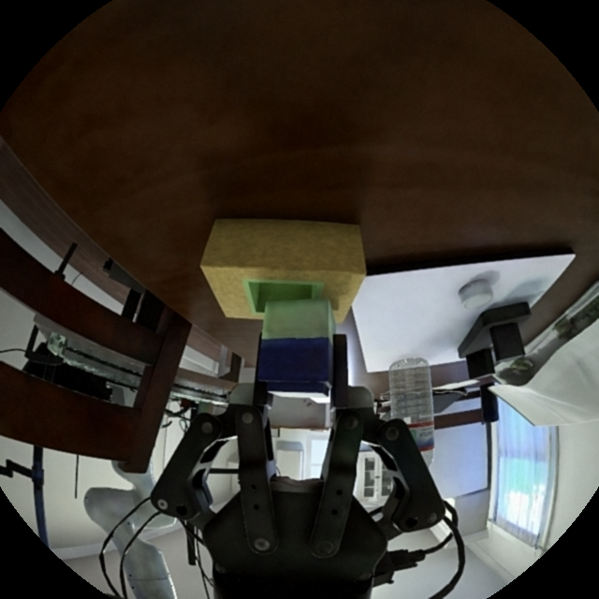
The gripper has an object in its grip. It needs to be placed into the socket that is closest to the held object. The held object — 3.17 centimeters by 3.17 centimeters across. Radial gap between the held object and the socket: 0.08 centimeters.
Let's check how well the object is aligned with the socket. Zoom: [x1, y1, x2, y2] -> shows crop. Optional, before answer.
[170, 210, 390, 430]
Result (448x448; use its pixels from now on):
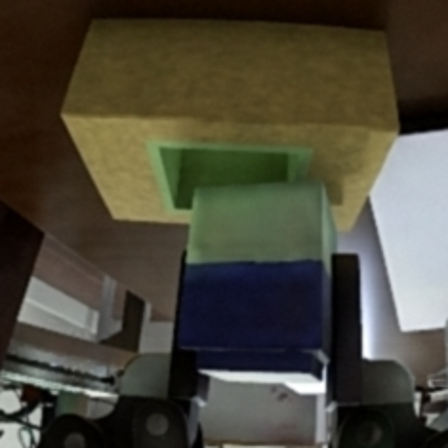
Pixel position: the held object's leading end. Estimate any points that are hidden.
[271, 210]
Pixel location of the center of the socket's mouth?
[229, 184]
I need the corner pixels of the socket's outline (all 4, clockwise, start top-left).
[158, 147], [299, 154], [287, 214], [174, 208]
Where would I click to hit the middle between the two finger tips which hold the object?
[271, 264]
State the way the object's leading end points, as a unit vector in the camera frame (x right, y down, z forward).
[0.05, -0.89, 0.46]
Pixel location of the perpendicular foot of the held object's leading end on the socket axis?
[228, 201]
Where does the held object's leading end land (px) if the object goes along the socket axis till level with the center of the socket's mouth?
[271, 193]
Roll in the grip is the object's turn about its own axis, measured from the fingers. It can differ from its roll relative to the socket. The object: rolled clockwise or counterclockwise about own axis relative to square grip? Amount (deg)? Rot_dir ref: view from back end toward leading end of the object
Counterclockwise, 12 degrees
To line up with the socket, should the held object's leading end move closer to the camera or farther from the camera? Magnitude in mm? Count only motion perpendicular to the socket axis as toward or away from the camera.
Closer, 4.1 mm
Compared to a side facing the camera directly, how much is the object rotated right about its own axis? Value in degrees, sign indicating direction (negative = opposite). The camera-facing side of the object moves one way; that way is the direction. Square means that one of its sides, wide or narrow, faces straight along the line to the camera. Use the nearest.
-14
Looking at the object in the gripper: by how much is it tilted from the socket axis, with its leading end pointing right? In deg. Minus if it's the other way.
1
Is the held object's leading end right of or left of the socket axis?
Right
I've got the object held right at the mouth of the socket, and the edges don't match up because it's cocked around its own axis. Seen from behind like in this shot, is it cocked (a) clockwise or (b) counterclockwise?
b
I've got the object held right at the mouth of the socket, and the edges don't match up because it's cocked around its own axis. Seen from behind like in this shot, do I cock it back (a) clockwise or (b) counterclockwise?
a
